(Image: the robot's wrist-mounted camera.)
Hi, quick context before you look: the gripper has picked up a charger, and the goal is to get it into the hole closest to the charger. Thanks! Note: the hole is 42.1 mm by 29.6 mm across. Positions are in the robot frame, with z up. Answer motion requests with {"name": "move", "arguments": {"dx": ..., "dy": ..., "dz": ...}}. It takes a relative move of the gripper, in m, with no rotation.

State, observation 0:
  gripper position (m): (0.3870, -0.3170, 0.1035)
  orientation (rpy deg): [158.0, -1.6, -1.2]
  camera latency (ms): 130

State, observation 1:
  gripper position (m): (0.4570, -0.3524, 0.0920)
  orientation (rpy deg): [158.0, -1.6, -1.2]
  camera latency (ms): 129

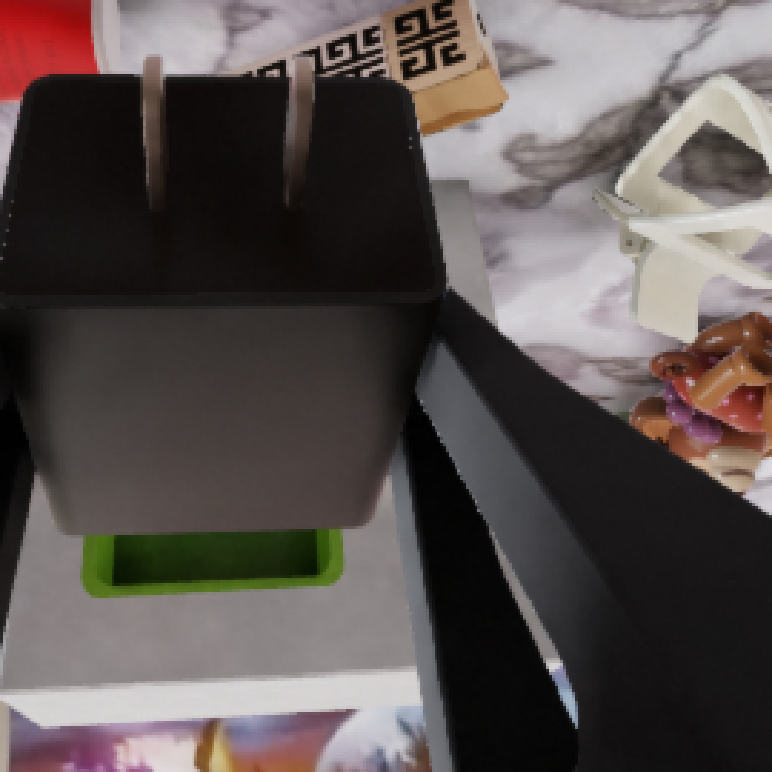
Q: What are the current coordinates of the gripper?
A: (0.4570, -0.3524, 0.0920)
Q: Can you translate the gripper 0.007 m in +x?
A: {"name": "move", "arguments": {"dx": 0.0070, "dy": 0.0000, "dz": 0.0000}}
